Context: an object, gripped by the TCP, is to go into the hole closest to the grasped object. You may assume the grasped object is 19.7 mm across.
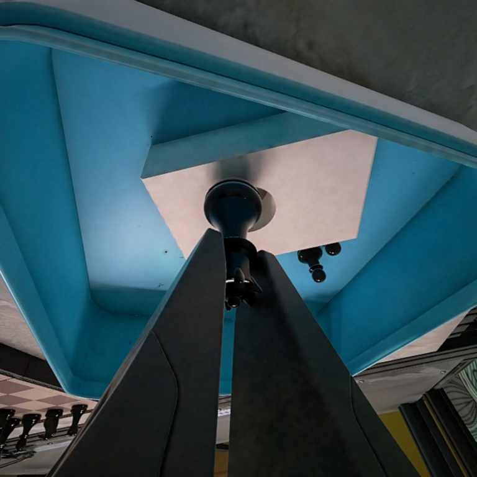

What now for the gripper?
Tilt the object's rear end 5° right, pivoting on its leading end. Move the object 4.6 mm right and 12.6 mm farther from the camera. Then push it straight in.
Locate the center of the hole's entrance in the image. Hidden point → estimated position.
[247, 211]
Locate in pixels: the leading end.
[233, 200]
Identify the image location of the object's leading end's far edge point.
[237, 221]
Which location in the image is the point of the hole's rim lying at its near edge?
[243, 187]
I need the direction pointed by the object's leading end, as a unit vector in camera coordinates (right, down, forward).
[-0.02, -0.70, 0.71]
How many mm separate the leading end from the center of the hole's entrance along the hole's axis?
8.0 mm
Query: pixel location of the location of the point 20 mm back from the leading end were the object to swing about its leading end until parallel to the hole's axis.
[239, 241]
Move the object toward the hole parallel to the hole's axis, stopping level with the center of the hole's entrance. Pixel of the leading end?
[231, 187]
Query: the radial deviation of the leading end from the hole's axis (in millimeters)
13.4
